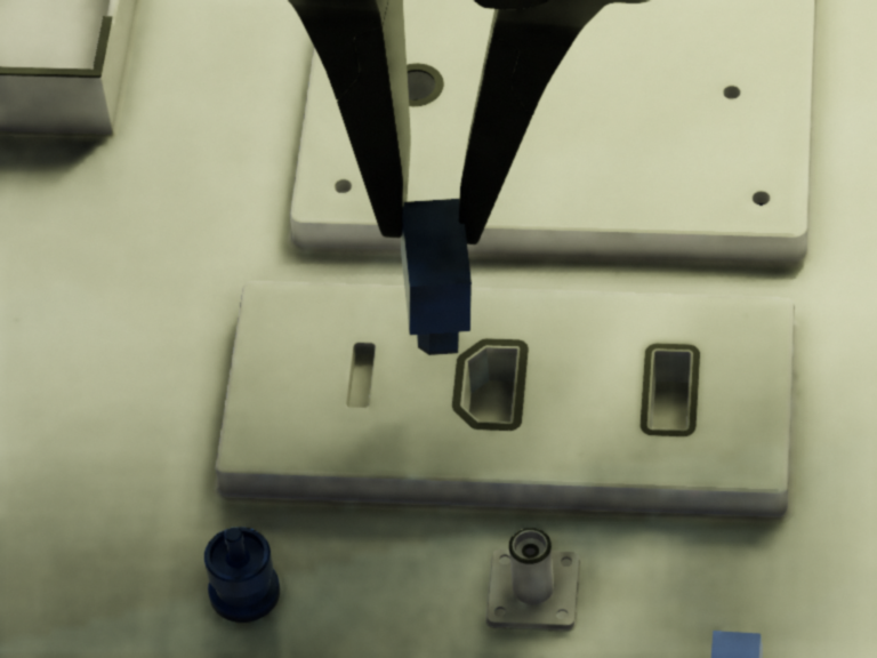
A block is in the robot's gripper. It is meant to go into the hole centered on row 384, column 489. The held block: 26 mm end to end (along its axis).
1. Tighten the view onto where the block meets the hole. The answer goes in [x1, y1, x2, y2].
[320, 200, 610, 490]
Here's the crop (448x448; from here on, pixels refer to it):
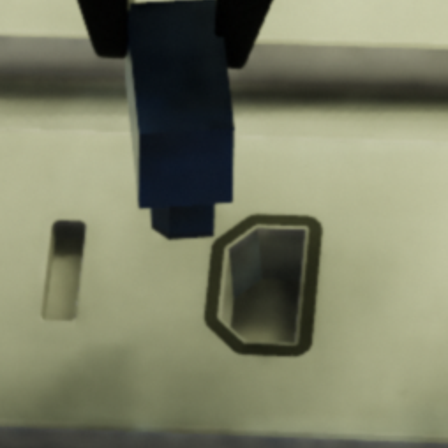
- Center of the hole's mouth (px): [262, 284]
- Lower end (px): [178, 187]
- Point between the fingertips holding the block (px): [182, 47]
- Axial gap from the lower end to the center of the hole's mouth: 20.7 mm
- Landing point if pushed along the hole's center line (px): [188, 280]

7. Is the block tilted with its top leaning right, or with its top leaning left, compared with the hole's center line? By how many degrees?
Right, 4°

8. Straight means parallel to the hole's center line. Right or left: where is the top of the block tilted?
right

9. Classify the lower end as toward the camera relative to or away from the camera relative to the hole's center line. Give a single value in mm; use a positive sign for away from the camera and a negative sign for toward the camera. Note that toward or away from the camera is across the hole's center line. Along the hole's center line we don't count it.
1.8

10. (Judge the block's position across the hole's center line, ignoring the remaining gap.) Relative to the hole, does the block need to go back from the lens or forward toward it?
Forward toward the lens, 1.8 mm.
